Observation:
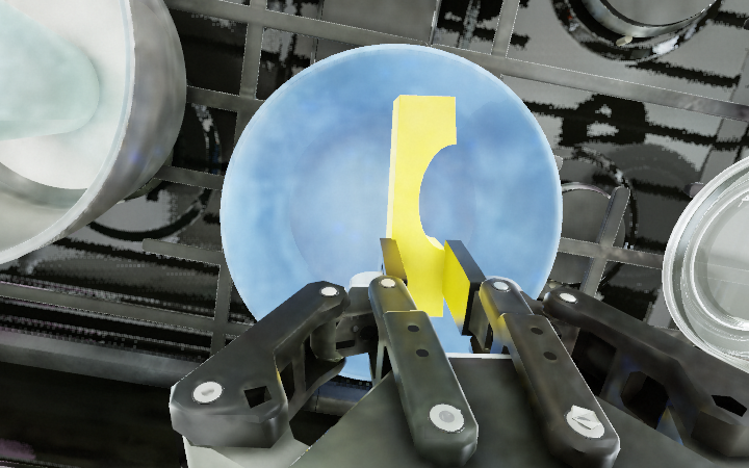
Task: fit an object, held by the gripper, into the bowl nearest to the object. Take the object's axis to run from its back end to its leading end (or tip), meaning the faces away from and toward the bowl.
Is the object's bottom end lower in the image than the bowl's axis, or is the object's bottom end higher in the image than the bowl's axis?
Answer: higher
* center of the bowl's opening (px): [390, 229]
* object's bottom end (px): [413, 204]
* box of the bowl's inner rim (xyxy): [225, 50, 558, 376]
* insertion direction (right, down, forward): [0.00, -0.24, 0.97]
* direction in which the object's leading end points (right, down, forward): [0.00, -0.24, 0.97]
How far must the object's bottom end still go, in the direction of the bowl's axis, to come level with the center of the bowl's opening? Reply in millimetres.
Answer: Unclear when looking along the axis: probably 0 to 12 mm. A look from the side would settle it.
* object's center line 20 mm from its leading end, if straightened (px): [420, 211]
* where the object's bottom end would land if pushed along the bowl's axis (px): [410, 202]
